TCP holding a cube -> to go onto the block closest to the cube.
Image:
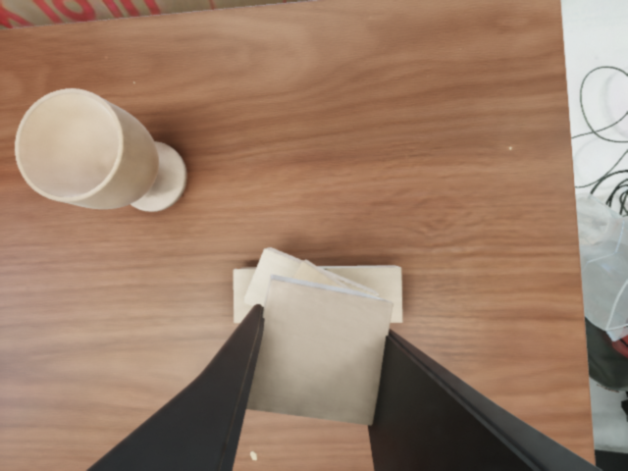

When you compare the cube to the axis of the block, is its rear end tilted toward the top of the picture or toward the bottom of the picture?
Up
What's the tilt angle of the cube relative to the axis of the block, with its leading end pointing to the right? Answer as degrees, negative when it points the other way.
-12.3
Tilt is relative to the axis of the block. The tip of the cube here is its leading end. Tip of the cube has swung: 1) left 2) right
1
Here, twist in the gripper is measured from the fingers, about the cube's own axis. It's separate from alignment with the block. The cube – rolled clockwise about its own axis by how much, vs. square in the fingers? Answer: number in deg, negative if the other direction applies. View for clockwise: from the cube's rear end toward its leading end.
1.9
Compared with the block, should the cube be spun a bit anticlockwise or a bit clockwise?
clockwise
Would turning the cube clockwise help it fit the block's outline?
Yes.
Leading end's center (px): [306, 326]
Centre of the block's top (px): [312, 308]
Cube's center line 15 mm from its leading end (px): [313, 338]
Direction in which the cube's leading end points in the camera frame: [-0.16, 0.08, 0.98]
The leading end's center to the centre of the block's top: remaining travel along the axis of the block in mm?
Hard to tell from nearly end-on: roughly 19 to 33 mm. A look from the side would settle it.
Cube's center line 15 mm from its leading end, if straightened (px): [301, 342]
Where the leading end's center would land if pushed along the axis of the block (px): [312, 306]
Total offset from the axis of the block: 1 mm
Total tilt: 12.7°
